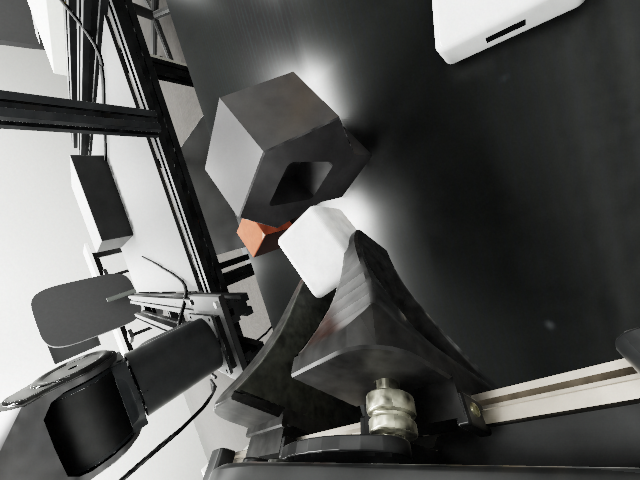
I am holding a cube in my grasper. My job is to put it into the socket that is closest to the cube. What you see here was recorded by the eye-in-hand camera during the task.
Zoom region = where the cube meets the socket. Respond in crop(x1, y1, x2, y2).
crop(220, 150, 370, 300)
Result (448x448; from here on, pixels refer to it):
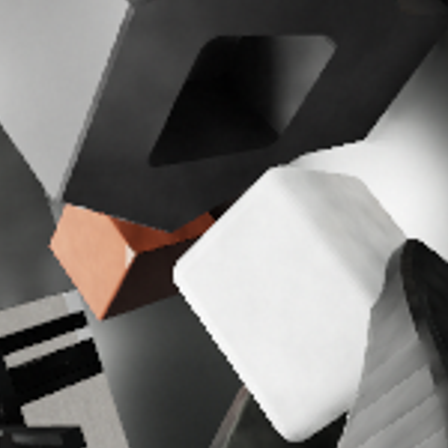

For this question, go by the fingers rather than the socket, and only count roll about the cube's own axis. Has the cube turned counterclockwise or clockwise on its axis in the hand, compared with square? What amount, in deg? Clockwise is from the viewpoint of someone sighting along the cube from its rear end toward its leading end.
Clockwise, 9°

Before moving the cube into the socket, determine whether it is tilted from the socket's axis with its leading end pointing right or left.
Right

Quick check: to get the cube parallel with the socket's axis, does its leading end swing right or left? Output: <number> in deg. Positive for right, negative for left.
-2
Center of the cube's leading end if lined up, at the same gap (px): (312, 179)
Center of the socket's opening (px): (246, 100)
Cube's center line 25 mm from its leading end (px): (351, 330)

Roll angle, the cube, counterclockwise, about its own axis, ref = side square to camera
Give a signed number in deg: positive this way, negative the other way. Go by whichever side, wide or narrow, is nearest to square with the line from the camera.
23
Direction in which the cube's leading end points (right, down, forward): [-0.58, -0.78, 0.22]

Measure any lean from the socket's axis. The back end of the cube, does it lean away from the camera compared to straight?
Yes
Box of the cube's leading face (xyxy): [162, 158, 354, 270]

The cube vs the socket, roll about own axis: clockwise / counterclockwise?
Clockwise

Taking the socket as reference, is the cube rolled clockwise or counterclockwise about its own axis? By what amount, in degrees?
Clockwise, 18°
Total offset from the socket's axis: 10.4 mm
